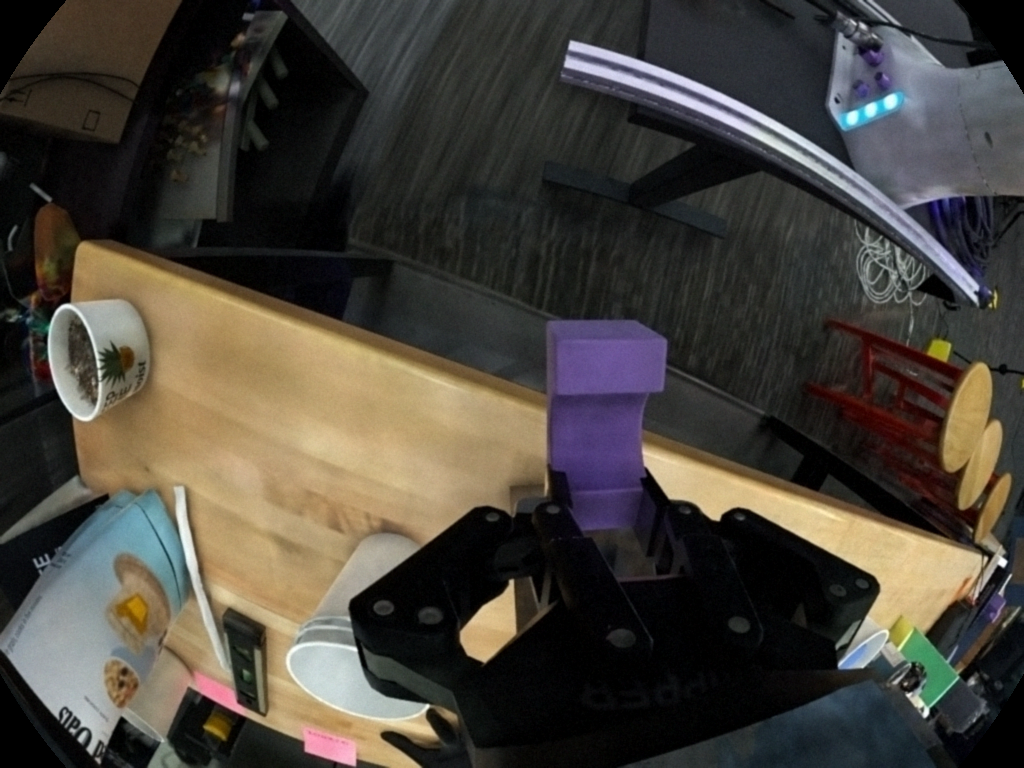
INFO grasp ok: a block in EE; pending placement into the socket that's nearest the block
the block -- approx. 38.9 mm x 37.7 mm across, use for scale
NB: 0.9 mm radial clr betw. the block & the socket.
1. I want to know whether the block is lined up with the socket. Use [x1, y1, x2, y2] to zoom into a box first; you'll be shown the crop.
[370, 300, 820, 750]
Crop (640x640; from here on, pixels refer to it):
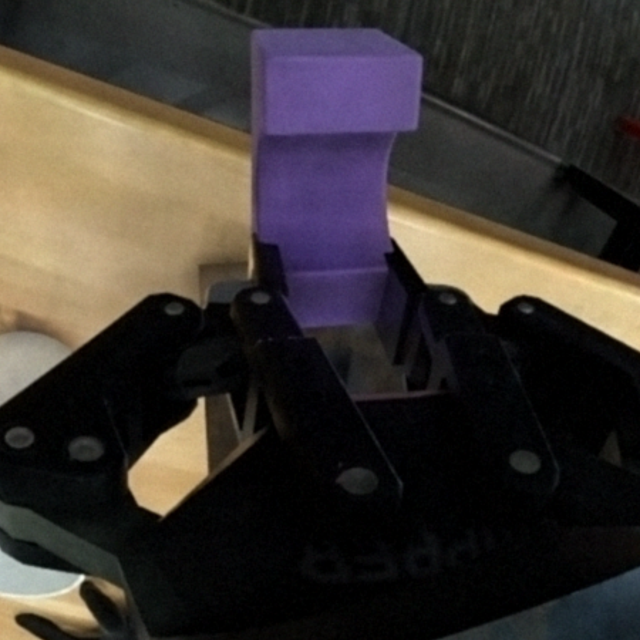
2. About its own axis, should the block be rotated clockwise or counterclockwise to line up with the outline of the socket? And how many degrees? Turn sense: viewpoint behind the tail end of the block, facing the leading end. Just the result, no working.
Counterclockwise, 2°
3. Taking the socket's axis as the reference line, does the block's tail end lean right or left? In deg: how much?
Right, 1°
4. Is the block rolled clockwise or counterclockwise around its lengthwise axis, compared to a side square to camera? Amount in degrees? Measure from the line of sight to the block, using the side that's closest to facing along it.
Counterclockwise, 12°
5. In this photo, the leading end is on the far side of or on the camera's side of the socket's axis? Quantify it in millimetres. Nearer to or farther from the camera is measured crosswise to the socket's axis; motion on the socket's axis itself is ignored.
Far side, 14.1 mm
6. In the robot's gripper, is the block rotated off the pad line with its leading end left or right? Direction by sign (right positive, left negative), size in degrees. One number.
+4
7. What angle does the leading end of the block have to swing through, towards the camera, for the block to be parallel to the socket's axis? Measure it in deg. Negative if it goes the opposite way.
+2
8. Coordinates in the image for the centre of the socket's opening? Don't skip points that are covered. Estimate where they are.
(306, 391)
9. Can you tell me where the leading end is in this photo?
(316, 288)
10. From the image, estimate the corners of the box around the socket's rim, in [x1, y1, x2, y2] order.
[237, 346, 384, 445]
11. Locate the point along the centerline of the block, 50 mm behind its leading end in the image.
(326, 133)
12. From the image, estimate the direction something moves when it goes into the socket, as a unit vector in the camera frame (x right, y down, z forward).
[0.04, 0.96, 0.28]
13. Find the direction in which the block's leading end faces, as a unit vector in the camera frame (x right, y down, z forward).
[0.03, 0.95, 0.31]
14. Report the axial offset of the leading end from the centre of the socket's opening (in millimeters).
30.1 mm
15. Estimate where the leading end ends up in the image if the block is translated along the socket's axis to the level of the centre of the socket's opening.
(311, 363)
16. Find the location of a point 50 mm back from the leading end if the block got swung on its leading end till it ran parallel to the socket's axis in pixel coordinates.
(322, 131)
